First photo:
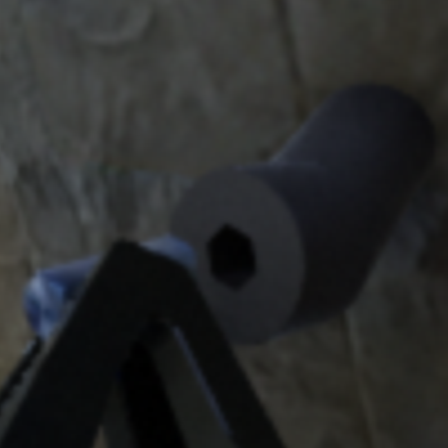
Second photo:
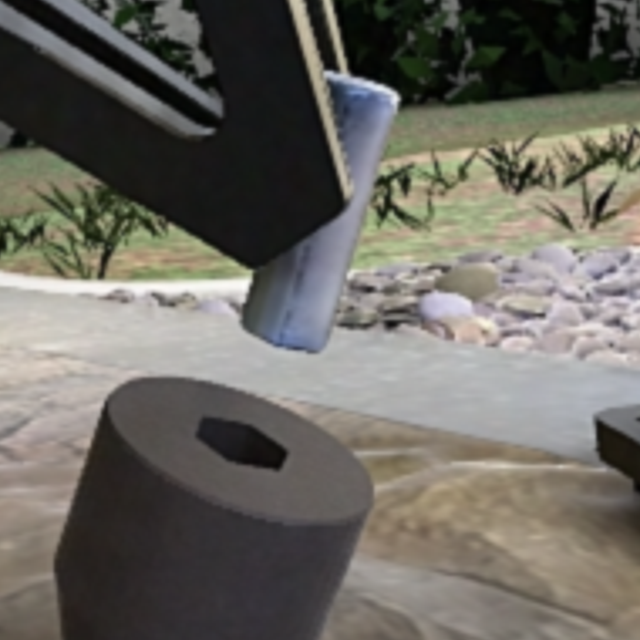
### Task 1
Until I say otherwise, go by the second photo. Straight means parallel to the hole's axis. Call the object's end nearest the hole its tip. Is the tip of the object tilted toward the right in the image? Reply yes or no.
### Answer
yes
